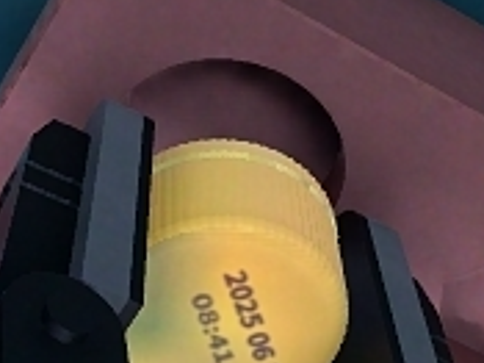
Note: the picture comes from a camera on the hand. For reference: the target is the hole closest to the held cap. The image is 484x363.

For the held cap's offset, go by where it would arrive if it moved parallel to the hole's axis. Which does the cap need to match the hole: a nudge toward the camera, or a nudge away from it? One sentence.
It needs a nudge toward the camera.
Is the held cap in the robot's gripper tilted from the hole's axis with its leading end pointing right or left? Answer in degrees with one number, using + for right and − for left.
-5.3
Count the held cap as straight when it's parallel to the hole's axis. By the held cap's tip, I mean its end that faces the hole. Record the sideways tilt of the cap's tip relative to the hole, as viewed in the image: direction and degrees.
Left, 5.3°
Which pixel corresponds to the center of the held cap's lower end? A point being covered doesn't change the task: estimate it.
(217, 237)
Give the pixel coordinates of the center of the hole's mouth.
(221, 167)
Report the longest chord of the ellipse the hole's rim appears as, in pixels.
246 px
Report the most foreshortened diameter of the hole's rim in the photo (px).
205 px
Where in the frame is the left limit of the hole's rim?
(99, 154)
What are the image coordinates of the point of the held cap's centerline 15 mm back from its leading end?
(221, 318)
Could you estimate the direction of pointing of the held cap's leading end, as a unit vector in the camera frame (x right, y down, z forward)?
[-0.04, -0.45, 0.89]
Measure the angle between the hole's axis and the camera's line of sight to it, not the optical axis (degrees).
34.5 deg
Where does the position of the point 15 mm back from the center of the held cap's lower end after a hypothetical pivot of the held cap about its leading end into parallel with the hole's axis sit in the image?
(209, 318)
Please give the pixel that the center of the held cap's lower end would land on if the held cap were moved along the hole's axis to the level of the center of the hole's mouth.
(223, 180)
